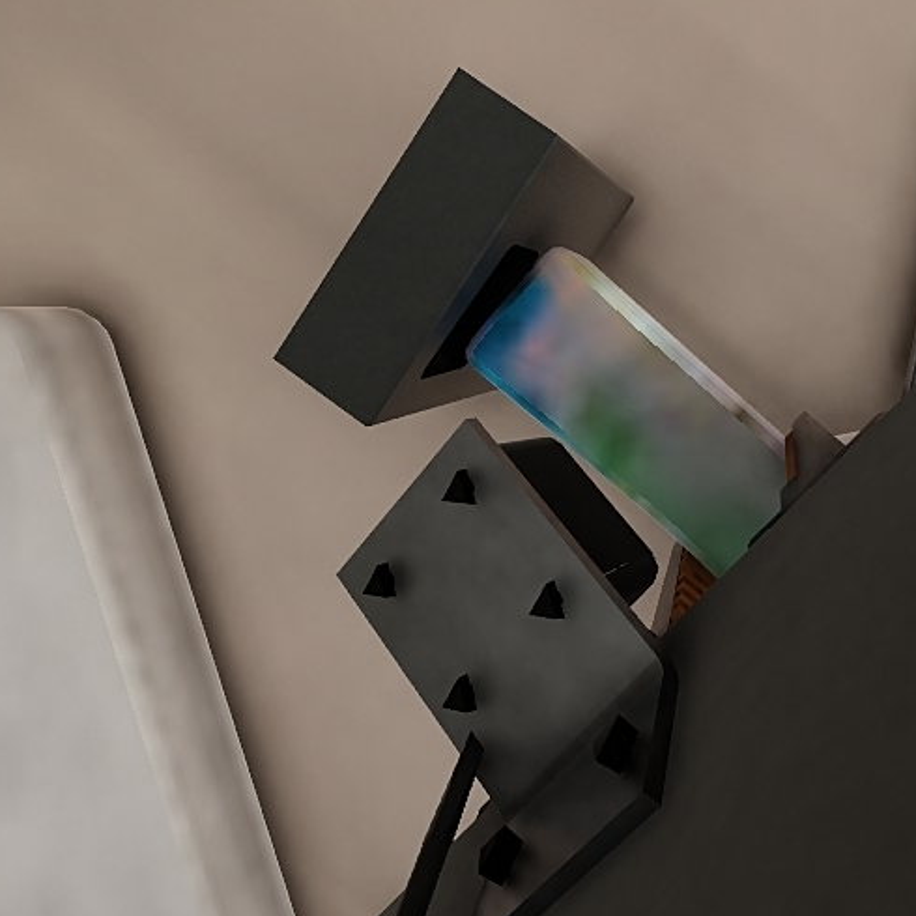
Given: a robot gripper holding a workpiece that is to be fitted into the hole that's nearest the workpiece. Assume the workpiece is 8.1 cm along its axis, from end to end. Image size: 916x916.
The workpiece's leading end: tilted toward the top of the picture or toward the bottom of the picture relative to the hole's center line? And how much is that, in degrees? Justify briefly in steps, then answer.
Leading end at (519, 297)
50 mm back along its center line: (698, 453)
If it were straight, that would be at (713, 433)
The difference has a component of 24.3 px toward the bottom of the picture
At about 4.84 px/mm, that's 24.3 / 4.84 = 5.0 mm
Its rear end leans asin(5.0 / 50) = 6° that way, so its leading end points toward the top of the picture
Final answer: up, 6 degrees
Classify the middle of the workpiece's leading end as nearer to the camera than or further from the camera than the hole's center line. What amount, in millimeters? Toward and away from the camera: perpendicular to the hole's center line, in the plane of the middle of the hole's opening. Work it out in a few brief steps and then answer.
Leading end at (519, 297), hole at (483, 311)
Gap along the axis ≈ 2.3 mm
Pushed straight in, it lands at (510, 291)
Its miss has a component of 9.9 px further from the camera
Scale that way ≈ 1.25 px/mm
Offset = 9.9 / 1.25 = 7.9 mm
Final answer: further, 7.9 mm
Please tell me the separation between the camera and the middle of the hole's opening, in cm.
18.4 cm
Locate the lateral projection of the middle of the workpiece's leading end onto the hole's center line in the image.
(492, 318)
